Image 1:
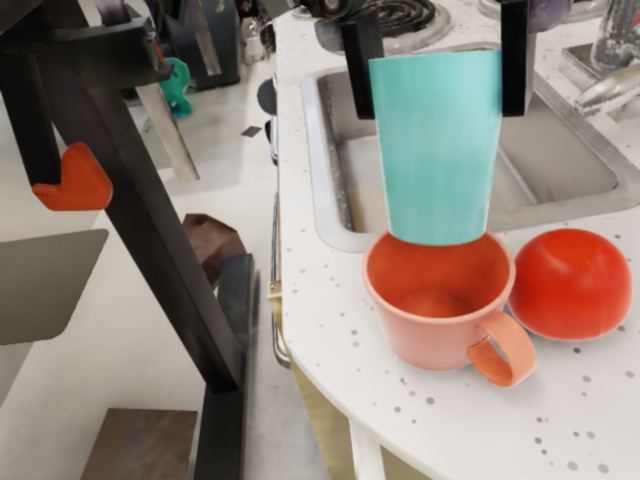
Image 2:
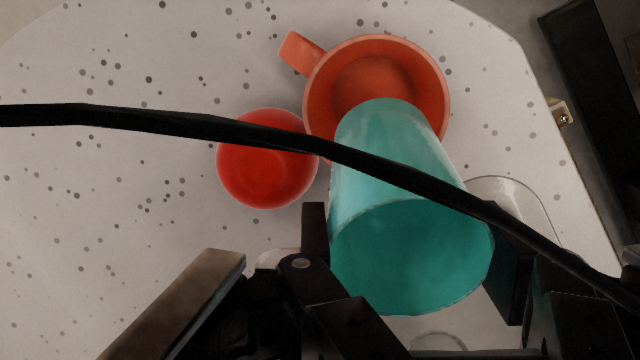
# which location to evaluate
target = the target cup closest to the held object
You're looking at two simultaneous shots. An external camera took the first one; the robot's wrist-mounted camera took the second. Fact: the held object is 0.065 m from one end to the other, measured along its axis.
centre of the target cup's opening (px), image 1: (435, 262)
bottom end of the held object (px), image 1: (435, 231)
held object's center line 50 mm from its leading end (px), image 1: (437, 100)
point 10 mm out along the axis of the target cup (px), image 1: (436, 244)
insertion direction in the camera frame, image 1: [0.15, 0.74, 0.66]
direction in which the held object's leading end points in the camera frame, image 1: [0.06, 0.94, 0.32]
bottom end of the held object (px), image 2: (382, 139)
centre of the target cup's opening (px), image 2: (375, 110)
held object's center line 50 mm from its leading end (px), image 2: (400, 226)
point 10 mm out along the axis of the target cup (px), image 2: (375, 113)
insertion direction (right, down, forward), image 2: [0.08, -0.26, 0.96]
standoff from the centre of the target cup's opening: 7 mm
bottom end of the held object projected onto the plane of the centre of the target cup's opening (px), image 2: (381, 135)
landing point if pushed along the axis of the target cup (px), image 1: (435, 244)
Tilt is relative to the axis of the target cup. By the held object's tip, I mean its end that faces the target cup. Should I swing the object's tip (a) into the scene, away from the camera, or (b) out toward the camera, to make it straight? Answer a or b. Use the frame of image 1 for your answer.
a
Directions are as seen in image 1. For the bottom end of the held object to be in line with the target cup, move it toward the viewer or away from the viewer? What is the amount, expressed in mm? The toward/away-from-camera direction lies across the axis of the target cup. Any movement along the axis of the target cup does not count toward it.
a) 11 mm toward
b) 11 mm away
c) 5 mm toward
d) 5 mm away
a
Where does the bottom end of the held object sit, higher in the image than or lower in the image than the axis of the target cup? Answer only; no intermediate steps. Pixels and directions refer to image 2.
lower
